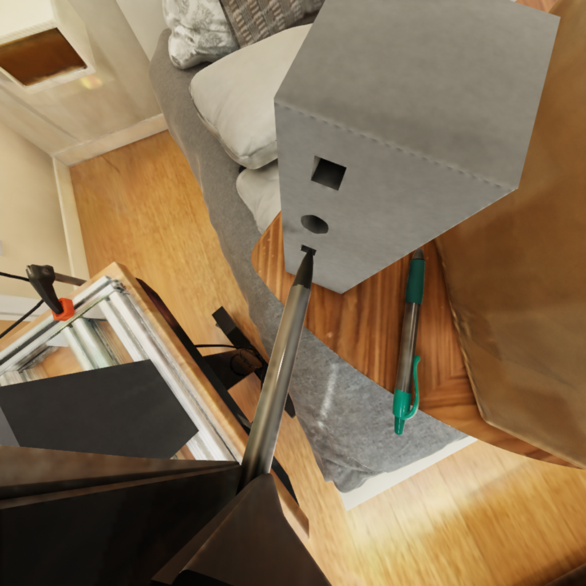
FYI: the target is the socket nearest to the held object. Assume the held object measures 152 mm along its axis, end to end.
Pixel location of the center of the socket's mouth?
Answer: (314, 225)
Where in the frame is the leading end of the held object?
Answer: (310, 250)
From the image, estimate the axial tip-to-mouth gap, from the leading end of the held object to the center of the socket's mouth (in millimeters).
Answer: 6.7 mm
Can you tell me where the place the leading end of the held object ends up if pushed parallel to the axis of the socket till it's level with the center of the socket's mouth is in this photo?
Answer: (316, 236)
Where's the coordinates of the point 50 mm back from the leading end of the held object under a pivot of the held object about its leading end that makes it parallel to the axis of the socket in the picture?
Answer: (262, 365)
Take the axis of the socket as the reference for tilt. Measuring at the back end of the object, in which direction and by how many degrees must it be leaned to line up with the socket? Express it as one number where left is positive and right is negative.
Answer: +7°
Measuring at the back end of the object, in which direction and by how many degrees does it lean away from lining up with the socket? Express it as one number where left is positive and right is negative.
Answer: -7°
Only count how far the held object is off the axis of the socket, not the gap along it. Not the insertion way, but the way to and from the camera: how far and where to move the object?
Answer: 8.2 mm closer to the camera
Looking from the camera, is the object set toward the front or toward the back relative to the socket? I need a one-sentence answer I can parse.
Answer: It is set toward the back.
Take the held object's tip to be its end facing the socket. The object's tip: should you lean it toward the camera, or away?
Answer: toward
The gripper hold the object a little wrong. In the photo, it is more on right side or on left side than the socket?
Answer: Right side
